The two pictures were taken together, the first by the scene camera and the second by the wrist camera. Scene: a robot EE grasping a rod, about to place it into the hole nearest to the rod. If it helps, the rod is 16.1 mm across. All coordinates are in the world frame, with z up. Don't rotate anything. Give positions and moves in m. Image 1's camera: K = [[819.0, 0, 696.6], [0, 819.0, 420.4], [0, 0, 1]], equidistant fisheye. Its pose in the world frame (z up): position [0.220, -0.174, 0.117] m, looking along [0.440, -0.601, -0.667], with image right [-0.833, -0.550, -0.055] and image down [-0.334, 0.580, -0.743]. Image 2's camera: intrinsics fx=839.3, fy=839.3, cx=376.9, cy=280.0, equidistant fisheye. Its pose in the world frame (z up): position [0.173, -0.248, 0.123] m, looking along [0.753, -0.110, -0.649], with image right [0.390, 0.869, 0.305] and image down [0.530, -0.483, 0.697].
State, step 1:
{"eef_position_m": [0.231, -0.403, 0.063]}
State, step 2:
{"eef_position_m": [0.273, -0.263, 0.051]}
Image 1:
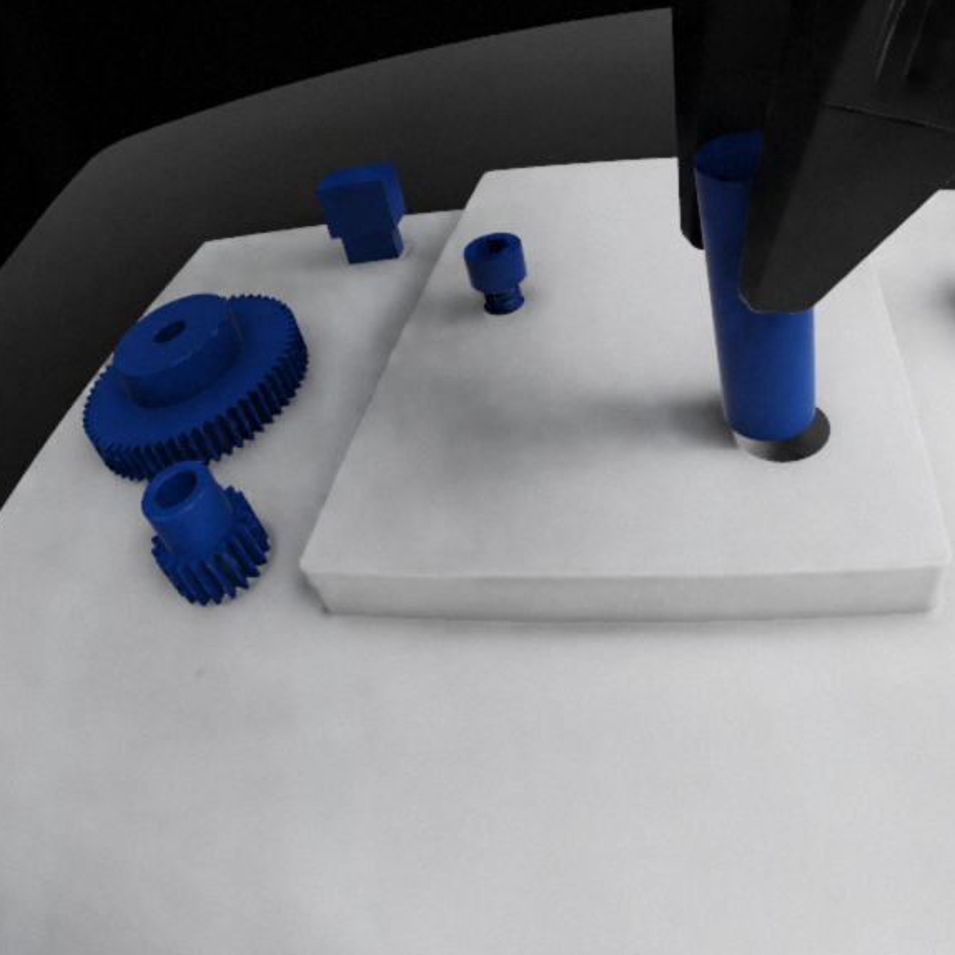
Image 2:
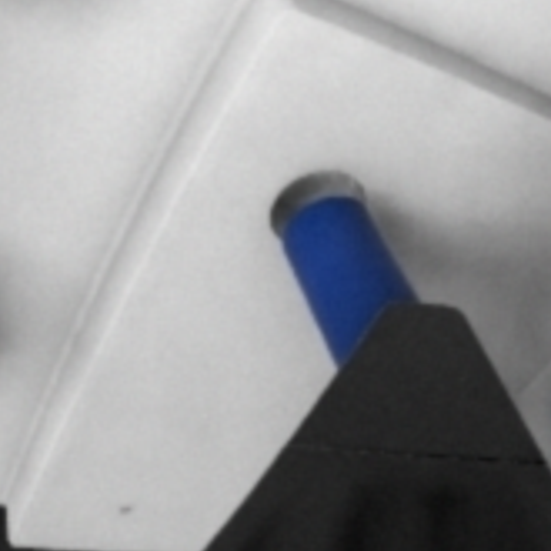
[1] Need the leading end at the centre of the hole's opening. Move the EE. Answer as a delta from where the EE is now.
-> [-0.003, 0.001, -0.002]
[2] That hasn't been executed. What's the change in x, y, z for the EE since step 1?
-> [0.042, 0.140, -0.012]
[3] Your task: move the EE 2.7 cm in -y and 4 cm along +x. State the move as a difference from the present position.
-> [0.040, -0.027, 0.000]
